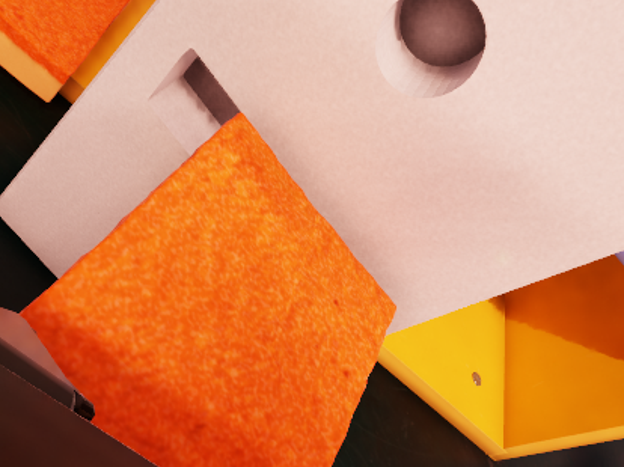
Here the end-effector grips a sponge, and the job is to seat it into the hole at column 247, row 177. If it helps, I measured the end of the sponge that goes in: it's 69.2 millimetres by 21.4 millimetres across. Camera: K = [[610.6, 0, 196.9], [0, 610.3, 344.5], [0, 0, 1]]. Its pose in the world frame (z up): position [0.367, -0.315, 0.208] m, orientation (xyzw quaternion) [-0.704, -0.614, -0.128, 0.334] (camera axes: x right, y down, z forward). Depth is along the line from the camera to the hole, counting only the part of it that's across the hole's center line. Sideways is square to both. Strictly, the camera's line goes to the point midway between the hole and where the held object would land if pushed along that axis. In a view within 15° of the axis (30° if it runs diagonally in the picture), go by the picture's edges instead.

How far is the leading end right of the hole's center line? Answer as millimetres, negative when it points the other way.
+20.5

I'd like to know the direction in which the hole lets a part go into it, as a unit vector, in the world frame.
[-0.64, 0.77, 0.00]

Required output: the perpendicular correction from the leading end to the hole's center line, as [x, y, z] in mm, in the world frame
[-15.3, -12.7, -5.0]

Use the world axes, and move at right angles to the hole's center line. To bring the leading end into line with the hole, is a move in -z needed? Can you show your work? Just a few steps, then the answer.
Move right ≈ -20.5 mm, along [0.75, 0.62, 0.23]
Move away from the camera ≈ 0.4 mm, along [0.17, 0.14, -0.97]
z: -20.5 × 0.23 + 0.4 × -0.97 = -5.1 mm
So: Yes

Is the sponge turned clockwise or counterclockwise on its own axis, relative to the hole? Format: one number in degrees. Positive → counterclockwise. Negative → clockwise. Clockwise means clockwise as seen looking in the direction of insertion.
+1
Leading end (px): x=298, y=231
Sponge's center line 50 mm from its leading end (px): x=220, y=341
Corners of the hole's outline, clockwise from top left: x=191, y=46, x=351, y=256, x=293, y=284, x=143, y=98
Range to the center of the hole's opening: 17.8 cm
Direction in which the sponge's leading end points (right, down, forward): [0.46, -0.62, 0.64]
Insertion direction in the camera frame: [0.46, -0.62, 0.63]
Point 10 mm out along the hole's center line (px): x=232, y=194
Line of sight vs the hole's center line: 36°
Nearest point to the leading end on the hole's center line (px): x=240, y=184
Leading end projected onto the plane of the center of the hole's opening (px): x=304, y=222
